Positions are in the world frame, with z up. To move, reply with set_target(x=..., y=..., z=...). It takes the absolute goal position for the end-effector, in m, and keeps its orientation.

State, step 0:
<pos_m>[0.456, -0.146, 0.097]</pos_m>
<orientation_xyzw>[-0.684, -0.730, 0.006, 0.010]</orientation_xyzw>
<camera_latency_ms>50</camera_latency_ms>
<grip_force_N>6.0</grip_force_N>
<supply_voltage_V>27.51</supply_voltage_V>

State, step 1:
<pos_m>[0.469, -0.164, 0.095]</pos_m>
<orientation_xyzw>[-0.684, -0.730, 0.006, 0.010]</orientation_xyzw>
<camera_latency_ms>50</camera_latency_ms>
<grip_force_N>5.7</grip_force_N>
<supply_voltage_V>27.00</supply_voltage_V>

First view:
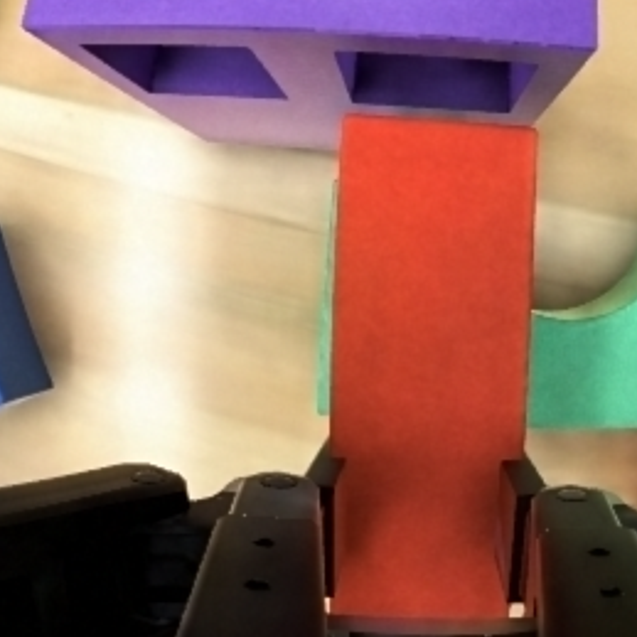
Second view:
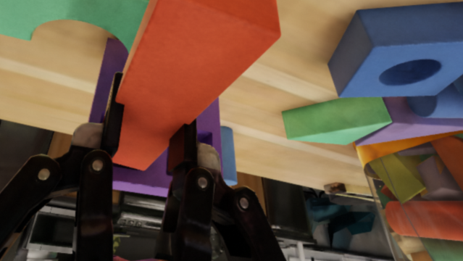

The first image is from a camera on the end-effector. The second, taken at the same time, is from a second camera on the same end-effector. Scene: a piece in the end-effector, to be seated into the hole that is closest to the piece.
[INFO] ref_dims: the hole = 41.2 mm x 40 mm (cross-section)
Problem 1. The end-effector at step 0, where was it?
[0.456, -0.146, 0.097]
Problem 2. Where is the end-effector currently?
[0.469, -0.164, 0.095]
